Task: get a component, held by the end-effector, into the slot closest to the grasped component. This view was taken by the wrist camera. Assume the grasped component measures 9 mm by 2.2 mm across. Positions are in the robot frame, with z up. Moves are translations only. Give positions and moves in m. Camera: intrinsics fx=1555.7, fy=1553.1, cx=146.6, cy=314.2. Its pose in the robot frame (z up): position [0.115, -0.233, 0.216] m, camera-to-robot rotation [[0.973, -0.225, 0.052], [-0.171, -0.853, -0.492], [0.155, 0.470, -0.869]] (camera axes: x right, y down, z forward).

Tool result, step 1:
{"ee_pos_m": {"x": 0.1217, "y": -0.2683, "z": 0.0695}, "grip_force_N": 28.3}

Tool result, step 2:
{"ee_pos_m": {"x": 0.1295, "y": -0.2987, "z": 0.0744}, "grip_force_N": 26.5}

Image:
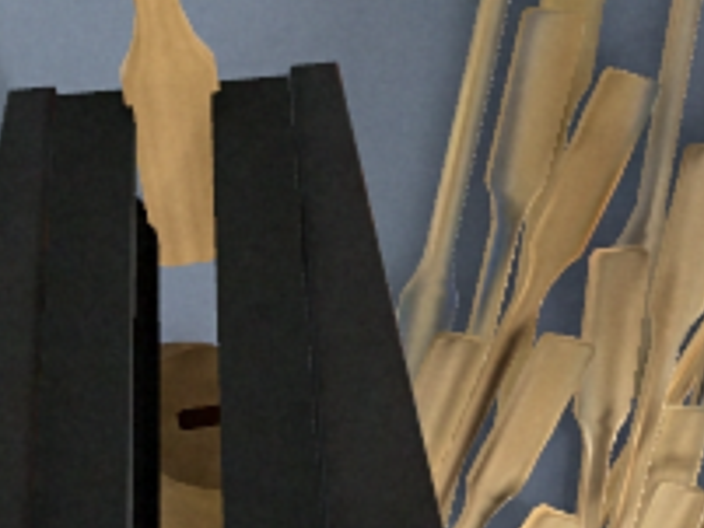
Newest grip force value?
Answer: 26.5 N
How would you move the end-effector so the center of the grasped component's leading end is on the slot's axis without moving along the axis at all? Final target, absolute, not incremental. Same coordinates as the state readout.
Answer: {"x": 0.1319, "y": -0.2990, "z": 0.0746}
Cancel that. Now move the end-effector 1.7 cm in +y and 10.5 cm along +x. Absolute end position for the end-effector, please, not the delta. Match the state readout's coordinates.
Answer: {"x": 0.2345, "y": -0.2817, "z": 0.0744}
